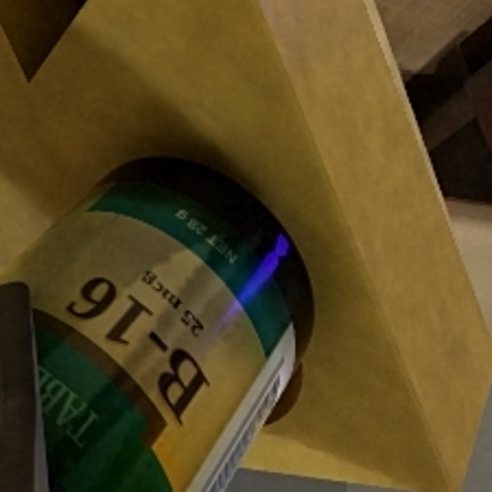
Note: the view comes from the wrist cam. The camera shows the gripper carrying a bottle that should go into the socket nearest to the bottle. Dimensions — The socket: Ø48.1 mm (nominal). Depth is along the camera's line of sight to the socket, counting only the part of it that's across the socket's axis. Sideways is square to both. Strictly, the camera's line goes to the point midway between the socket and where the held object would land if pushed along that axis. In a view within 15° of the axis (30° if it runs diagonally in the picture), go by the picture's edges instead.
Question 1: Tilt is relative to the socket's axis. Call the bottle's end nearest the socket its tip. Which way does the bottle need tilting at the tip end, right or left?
Left

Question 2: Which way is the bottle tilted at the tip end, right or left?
Right

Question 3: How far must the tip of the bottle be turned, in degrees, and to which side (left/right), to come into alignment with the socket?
2.0 degrees, left

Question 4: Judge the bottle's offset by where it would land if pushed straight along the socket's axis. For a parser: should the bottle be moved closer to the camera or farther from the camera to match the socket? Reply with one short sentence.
It should be moved farther from the camera.

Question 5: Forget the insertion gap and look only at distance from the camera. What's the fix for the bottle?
Move it away from the camera.

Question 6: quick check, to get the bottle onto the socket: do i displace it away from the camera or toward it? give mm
away from the camera, 19 mm
